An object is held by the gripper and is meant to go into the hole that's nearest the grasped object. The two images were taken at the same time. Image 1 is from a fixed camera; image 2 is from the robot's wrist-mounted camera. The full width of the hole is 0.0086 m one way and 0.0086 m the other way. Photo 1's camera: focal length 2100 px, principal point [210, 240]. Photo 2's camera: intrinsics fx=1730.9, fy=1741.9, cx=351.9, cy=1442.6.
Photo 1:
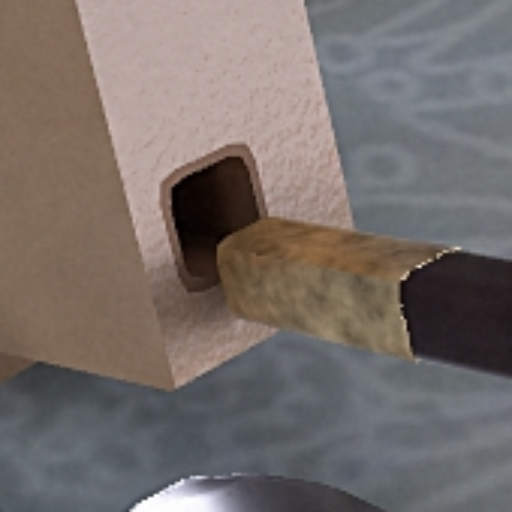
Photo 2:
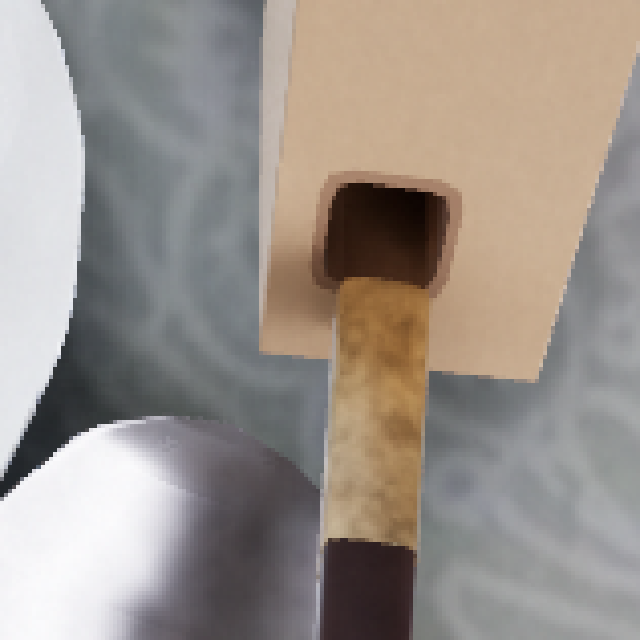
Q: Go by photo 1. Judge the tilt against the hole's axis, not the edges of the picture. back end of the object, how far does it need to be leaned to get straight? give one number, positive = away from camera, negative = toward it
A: +2°
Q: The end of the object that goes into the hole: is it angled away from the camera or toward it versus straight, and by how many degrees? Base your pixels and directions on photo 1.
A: Away from the camera, 2°
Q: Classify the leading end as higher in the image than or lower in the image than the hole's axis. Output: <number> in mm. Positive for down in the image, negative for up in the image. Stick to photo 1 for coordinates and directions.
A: 3.5
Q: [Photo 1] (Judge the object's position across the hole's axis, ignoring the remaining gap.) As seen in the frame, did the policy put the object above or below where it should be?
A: Below
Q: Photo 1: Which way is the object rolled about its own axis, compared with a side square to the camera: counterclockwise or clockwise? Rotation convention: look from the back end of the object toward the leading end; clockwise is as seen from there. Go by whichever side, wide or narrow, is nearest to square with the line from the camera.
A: Counterclockwise
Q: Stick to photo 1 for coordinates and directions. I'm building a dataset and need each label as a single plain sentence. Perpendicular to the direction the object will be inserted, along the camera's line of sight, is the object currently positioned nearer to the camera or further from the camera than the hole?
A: It is positioned further from the camera.
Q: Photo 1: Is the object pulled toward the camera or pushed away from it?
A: pushed
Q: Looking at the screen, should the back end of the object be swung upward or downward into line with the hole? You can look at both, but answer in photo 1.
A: upward
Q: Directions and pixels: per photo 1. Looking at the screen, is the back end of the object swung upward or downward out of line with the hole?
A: downward
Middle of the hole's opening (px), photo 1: [217, 217]
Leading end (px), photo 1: [247, 265]
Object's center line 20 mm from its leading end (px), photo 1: [420, 301]
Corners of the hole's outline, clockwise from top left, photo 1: [164, 186], [243, 148], [267, 247], [190, 287]
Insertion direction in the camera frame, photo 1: [-0.64, -0.09, 0.76]
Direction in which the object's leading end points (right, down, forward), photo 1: [-0.61, -0.12, 0.79]
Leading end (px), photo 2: [382, 308]
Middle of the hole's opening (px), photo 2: [385, 238]
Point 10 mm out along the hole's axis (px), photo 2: [385, 359]
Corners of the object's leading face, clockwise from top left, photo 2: [340, 262], [435, 276], [421, 351], [330, 339]
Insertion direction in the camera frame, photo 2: [0.00, -0.98, 0.18]
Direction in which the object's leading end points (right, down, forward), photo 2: [0.05, -0.98, 0.18]
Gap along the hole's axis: 1.8 mm
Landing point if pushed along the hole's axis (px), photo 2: [382, 287]
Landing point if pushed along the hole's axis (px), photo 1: [232, 263]
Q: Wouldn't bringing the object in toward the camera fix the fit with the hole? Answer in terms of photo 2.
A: Yes
